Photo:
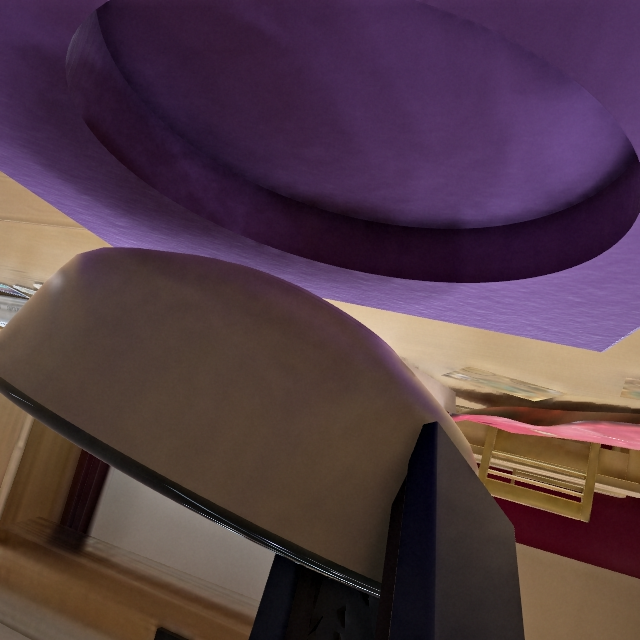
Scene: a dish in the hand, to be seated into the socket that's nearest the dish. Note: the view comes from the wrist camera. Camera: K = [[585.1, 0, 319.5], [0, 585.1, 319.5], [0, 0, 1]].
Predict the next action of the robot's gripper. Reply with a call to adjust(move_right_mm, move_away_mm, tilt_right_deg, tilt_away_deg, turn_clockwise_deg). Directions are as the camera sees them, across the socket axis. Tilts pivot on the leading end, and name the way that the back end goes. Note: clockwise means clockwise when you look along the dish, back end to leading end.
adjust(1.3, -27.0, 13, 2, 0)
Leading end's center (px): [302, 320]
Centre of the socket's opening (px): [343, 190]
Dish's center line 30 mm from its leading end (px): [227, 459]
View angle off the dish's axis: 78°
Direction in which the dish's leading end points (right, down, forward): [0.46, -0.86, 0.22]
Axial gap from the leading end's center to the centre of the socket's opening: 17.1 mm
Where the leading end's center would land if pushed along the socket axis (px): [322, 240]
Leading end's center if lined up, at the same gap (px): [317, 291]
